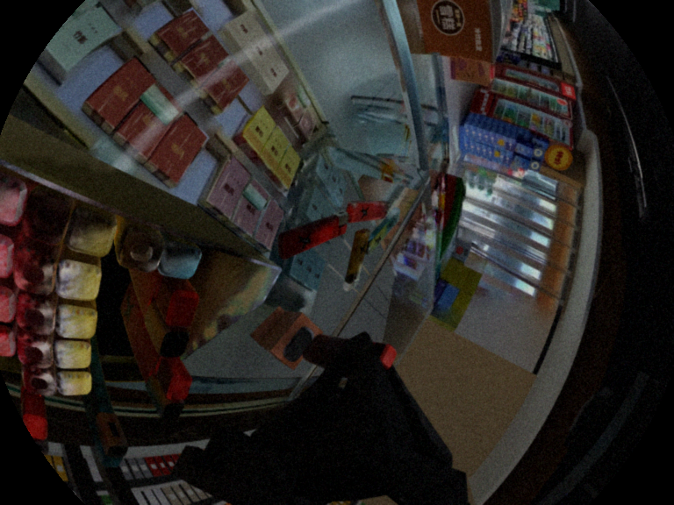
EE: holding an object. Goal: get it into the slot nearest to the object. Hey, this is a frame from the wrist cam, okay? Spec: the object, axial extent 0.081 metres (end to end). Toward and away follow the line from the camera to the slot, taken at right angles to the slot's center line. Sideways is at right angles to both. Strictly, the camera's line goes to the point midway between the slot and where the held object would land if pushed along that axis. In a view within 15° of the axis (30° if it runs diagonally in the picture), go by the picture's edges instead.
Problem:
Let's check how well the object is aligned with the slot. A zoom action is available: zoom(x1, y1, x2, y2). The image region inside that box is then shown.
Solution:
zoom(260, 300, 360, 400)
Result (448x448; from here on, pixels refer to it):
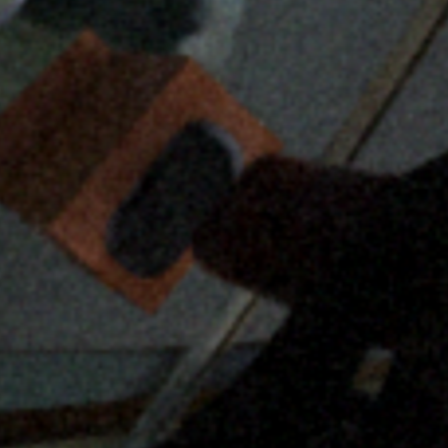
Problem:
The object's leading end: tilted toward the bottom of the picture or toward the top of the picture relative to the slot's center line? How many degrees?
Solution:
0°
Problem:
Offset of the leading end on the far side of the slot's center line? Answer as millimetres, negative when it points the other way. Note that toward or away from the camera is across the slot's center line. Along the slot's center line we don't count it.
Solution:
7.4
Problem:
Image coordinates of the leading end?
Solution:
(239,212)
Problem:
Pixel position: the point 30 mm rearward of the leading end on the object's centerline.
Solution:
(327,239)
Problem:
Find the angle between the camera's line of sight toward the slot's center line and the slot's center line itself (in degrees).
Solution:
23°
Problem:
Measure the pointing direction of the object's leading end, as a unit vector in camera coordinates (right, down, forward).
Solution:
[-0.50, 0.21, 0.84]
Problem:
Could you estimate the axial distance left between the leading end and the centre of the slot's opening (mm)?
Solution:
10.5 mm
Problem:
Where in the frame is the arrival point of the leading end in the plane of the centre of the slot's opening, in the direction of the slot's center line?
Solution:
(214,204)
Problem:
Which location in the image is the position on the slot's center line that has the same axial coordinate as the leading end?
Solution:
(199,207)
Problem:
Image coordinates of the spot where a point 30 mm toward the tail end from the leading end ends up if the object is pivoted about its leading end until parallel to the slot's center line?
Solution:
(327,240)
